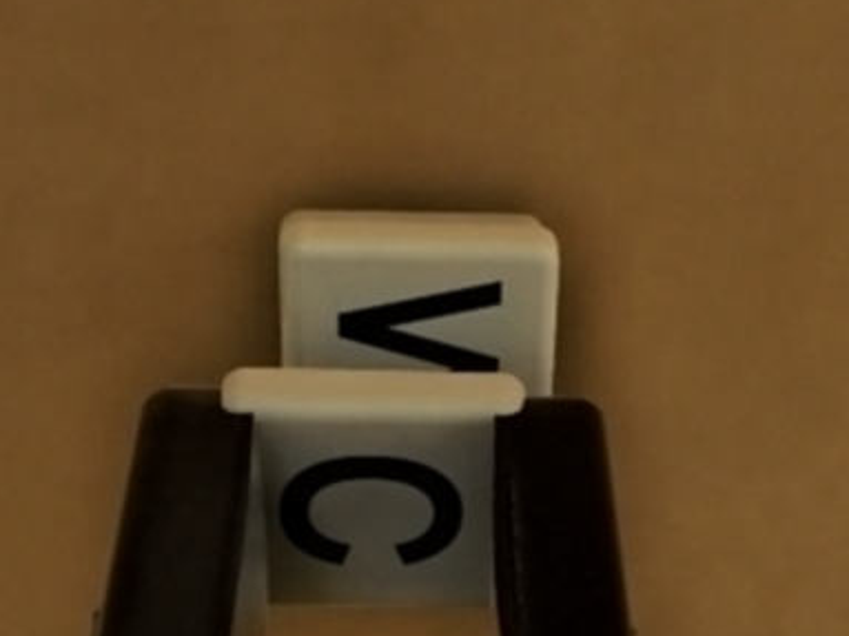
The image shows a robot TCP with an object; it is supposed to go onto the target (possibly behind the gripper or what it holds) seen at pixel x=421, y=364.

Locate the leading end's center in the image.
(373, 469)

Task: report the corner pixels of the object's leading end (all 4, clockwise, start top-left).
(221, 359), (526, 366), (509, 569), (232, 565)

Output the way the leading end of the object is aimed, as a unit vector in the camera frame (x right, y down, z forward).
[-0.05, -0.70, 0.71]

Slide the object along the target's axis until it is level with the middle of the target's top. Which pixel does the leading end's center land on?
(377, 362)

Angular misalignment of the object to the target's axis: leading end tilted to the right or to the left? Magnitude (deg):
0°

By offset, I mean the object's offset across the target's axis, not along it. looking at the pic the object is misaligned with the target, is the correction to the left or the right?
to the right

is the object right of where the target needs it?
no

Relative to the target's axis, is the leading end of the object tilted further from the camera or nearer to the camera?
Nearer

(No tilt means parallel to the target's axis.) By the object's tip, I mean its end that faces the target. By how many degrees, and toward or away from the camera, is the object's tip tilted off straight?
11 degrees, toward the camera.

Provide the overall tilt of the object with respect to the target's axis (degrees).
11°
